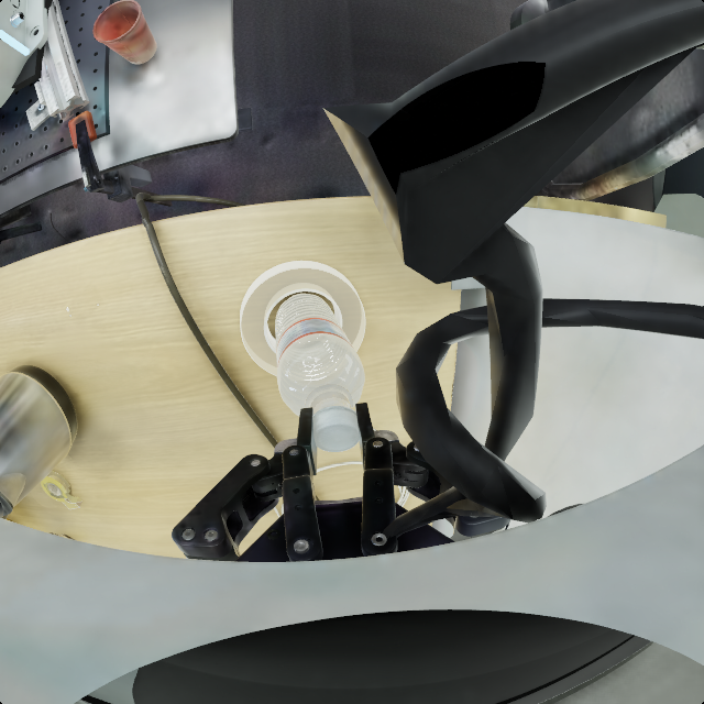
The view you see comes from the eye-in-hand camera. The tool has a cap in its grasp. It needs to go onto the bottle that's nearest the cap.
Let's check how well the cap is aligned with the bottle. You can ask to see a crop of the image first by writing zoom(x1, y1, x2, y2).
zoom(290, 350, 410, 470)
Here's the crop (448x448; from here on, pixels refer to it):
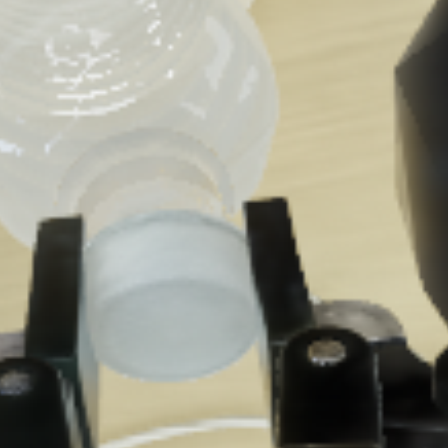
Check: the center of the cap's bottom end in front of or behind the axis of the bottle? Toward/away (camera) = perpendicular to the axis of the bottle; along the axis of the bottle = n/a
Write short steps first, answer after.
Leading end at (167, 272), bottle at (156, 246)
Gap along the axis ≈ 10.5 mm
Pushed straight on, it lands at (156, 234)
Its miss has a component of 11.3 px toward the viewer
Scale that way ≈ 5.09 px/mm
Offset = 11.3 / 5.09 = 2.2 mm
So: In front
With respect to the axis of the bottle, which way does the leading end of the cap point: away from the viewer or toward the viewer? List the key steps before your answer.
Leading end at (167, 272)
10 mm back along its center line: (172, 323)
If it were straight, that would be at (179, 310)
The difference has a component of 11.6 px away from the viewer
At about 5.28 px/mm, that's 11.6 / 5.28 = 2.2 mm
Its rear end leans asin(2.2 / 10) = 13° that way, so its leading end points toward the viewer
So: Toward
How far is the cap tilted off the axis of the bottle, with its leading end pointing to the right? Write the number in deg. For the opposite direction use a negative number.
9
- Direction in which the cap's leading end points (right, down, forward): [-0.10, -0.62, 0.78]
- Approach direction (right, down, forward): [-0.22, -0.39, 0.89]
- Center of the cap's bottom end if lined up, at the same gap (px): (168, 283)
